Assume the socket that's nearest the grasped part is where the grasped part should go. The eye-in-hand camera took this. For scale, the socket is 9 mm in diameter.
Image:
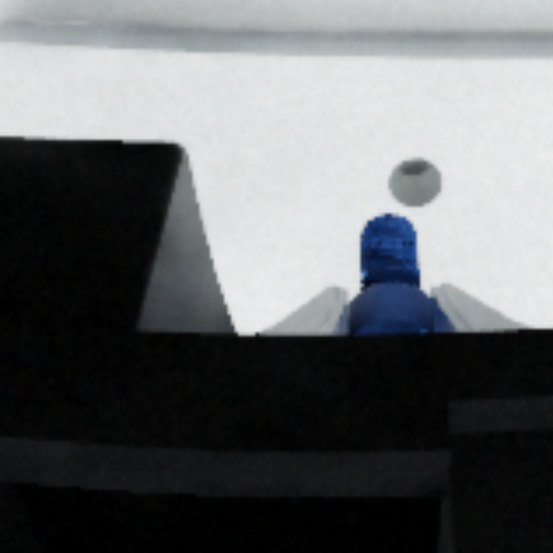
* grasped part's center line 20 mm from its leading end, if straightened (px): (390, 296)
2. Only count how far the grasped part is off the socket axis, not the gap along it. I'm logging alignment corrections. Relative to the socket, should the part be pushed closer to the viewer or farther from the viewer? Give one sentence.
It should be pushed farther from the viewer.
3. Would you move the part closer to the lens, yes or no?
No
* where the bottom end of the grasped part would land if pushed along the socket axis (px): (385, 167)
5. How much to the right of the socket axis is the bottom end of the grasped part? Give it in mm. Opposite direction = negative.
-4.9
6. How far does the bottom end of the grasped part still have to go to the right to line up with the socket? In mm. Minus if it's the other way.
4.9
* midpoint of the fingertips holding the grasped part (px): (385, 309)
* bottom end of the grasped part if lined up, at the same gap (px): (422, 251)
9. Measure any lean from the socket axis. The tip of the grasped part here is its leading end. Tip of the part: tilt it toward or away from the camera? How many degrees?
Away, 9°
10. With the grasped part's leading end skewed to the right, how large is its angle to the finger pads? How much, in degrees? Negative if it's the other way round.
0
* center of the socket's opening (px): (415, 183)
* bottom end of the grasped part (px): (388, 233)
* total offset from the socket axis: 5.9 mm
